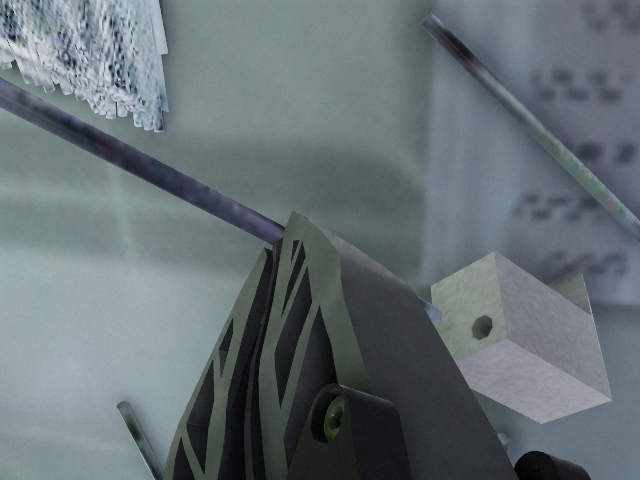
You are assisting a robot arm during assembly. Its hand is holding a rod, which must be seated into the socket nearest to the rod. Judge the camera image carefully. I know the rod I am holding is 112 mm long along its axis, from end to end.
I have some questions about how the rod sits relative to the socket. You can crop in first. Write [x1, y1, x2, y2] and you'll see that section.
[400, 280, 510, 390]
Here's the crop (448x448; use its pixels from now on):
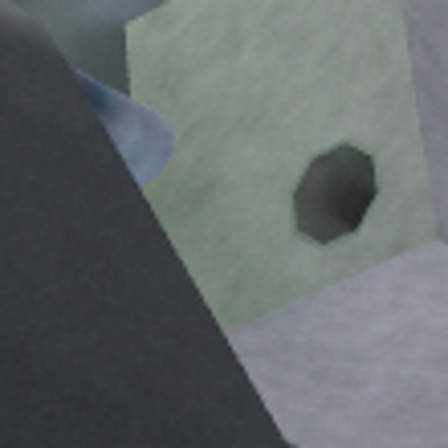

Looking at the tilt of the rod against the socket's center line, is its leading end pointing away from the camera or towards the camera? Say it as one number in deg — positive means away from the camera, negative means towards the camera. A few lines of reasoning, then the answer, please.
Leading end at [145, 149]
10 mm back along its center line: [16, 83]
If it were straight, that would be at [24, 81]
The difference has a component of 6.5 px away from the camera
At about 11.15 px/mm, that's 6.5 / 11.15 = 0.6 mm
Its rear end leans asin(0.6 / 10) = 3° that way, so its leading end points towards the camera
=> -3

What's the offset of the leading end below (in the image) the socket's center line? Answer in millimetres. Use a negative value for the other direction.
+3.2

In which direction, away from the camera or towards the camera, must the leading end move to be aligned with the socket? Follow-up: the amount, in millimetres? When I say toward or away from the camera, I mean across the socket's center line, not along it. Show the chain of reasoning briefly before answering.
Leading end at [145, 149], socket at [334, 193]
Gap along the axis ≈ 12.5 mm
Pushed straight in, it lands at [287, 229]
Its miss has a component of 23.0 px away from the camera
Scale that way ≈ 12.21 px/mm
Offset = 23.0 / 12.21 = 1.9 mm
=> Towards, 1.9 mm
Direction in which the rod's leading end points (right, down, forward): [0.80, 0.42, 0.43]
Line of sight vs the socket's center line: 46 degrees
